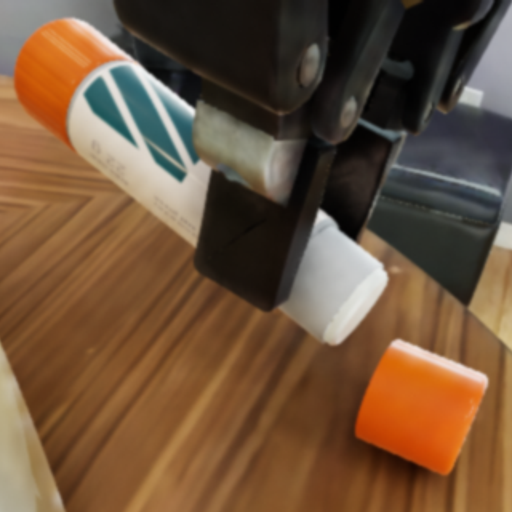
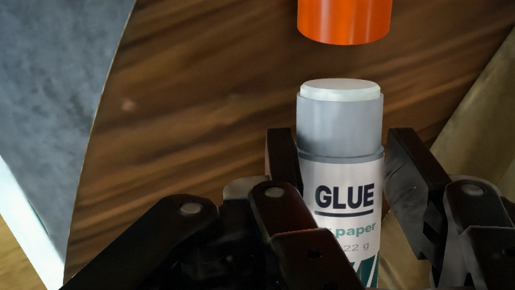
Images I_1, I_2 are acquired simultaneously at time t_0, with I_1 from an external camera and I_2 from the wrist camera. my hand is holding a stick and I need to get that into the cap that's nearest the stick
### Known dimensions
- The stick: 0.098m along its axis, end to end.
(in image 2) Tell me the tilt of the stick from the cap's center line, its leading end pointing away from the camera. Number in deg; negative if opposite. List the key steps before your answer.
Leading end at (340, 82)
30 mm back along its center line: (337, 183)
If it were straight, that would be at (334, 169)
The difference has a component of 17.9 px towards the camera
At about 1.94 px/mm, that's 17.9 / 1.94 = 9.2 mm
Its back end leans asin(9.2 / 30) = 18° that way, so its leading end points away from the camera
So: 18
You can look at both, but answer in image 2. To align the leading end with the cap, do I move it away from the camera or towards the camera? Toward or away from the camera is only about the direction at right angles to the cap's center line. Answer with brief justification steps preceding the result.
Image 2: leading end at (340, 82), cap at (343, 27)
Image 1: leading end at (362, 312), cap at (377, 388)
Let g be the gap along the axis, d the offset away from image 2's camera, and s the offset to the right in image 2
s ≈ 0.2 mm
In image 2 it looks 15.5 mm out along the axis: 0.93 g - 0.37 d = 15.5
In image 1 it looks -16.0 mm across the axis (down is positive): 0.93 d + 0.38 s = -16.0
Solving: g = 9.8 mm, d = -17.3 mm
So: Away
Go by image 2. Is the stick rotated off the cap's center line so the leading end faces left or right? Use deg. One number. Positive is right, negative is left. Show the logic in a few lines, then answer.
Leading end at (340, 82)
30 mm back along its center line: (337, 183)
If it were straight, that would be at (334, 169)
The difference has a component of 3.5 px right
At about 3.32 px/mm, that's 3.5 / 3.32 = 1.1 mm
Its back end leans asin(1.1 / 30) = 2° that way, so its leading end points left
So: -2
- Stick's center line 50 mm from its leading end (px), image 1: (207, 189)
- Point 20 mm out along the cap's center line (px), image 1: (309, 359)
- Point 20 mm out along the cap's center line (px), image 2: (339, 86)
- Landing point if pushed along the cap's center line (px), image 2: (342, 50)
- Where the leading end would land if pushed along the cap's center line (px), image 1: (398, 327)
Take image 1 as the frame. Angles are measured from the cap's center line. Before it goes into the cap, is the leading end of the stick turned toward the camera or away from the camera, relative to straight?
away
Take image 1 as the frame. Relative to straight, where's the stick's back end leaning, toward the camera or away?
It's leaning toward the camera.
